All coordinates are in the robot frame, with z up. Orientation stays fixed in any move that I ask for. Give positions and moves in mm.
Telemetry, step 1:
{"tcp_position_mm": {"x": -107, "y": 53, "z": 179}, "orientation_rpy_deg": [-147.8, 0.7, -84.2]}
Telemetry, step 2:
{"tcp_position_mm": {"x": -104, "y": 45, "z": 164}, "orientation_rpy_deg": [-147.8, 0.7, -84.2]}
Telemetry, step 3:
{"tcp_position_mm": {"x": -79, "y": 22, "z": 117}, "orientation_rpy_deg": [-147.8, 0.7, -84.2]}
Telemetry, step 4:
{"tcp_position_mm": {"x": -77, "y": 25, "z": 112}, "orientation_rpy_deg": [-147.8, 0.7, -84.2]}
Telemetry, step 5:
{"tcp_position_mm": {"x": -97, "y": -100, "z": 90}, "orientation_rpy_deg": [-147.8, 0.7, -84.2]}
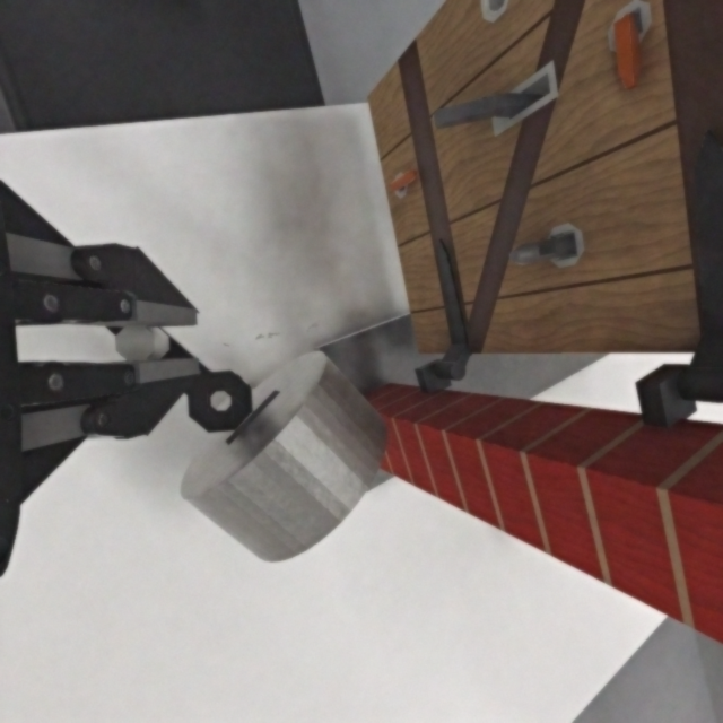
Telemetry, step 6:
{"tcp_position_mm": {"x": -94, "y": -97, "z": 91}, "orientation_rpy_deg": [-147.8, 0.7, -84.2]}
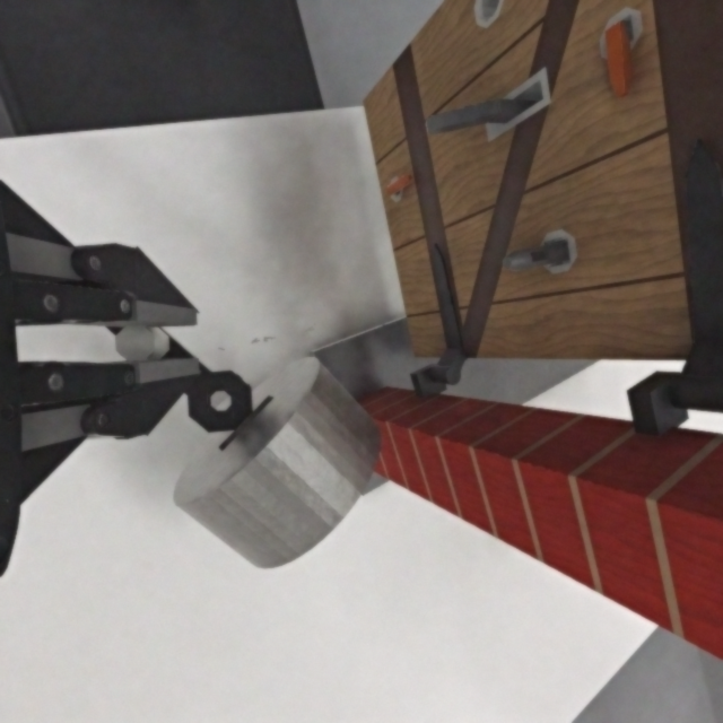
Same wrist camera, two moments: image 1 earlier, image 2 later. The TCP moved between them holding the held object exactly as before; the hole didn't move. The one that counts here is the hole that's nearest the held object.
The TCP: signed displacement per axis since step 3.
{"x": -15, "y": -119, "z": -26}

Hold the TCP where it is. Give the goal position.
{"x": -94, "y": -97, "z": 91}

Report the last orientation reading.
[-147.8, 0.7, -84.2]
